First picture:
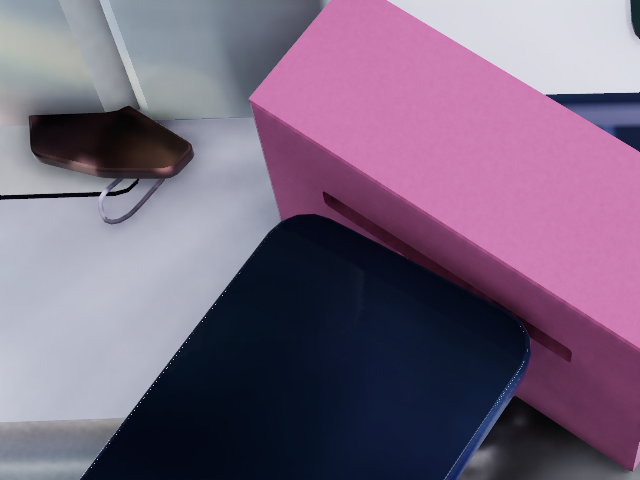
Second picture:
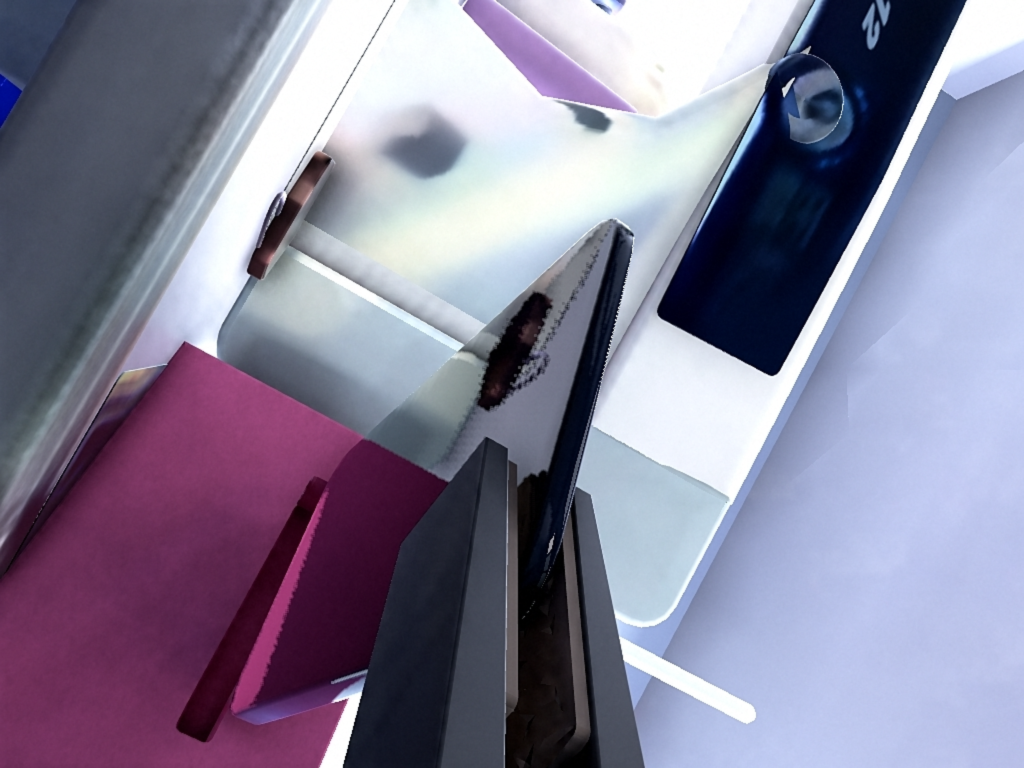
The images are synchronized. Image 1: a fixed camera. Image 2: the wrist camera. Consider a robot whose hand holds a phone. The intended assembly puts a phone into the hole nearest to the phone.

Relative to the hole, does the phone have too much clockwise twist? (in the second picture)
No.
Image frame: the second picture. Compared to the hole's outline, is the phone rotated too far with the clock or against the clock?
against
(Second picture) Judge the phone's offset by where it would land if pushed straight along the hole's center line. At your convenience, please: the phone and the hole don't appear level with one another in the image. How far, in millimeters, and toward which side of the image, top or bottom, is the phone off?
Toward the top, 3 mm
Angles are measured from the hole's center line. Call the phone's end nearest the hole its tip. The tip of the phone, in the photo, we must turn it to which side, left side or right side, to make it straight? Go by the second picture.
right
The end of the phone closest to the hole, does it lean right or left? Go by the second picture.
It leans left.
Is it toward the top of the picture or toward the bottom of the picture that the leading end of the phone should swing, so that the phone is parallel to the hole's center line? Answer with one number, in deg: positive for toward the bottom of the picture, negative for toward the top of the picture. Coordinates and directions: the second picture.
6
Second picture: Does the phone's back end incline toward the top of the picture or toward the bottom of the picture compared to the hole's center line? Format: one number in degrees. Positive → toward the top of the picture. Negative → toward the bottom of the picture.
-6
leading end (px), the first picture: (418, 268)
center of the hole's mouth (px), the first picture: (444, 274)
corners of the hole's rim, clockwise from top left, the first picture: (321, 188), (572, 350), (570, 363), (325, 204)
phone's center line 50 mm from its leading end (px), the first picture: (319, 407)
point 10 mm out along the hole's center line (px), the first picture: (423, 301)
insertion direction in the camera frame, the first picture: [0.60, -0.75, 0.27]
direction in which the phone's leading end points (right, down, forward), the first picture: [0.55, -0.74, 0.39]
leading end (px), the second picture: (296, 583)
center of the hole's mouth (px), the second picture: (266, 595)
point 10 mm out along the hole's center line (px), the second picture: (273, 584)
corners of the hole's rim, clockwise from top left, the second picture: (312, 474), (341, 489), (209, 745), (172, 728)
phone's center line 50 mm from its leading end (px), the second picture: (355, 541)
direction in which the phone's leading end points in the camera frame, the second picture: [-0.50, 0.40, 0.77]
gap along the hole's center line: 5 mm
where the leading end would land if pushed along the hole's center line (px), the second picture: (292, 588)
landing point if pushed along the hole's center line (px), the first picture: (427, 256)
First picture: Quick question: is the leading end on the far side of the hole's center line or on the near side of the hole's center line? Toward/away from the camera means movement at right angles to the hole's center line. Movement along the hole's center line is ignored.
near side
